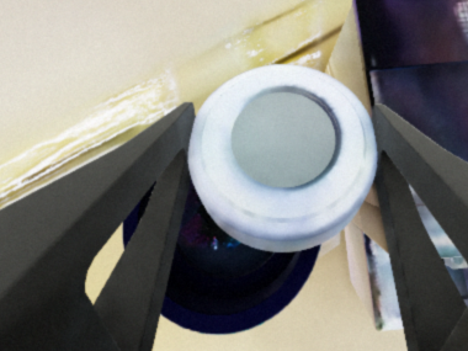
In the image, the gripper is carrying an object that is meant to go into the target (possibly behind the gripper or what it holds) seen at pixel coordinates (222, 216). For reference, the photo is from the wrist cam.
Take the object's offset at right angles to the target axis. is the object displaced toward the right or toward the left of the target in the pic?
toward the right

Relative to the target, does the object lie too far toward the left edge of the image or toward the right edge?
It lies too far toward the right edge.

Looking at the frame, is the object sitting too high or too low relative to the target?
Too high

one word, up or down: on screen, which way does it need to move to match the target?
down

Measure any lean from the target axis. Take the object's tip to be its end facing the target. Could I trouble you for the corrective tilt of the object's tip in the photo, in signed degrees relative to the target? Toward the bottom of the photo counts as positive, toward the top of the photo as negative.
-23°

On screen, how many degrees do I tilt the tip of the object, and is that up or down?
23°, up
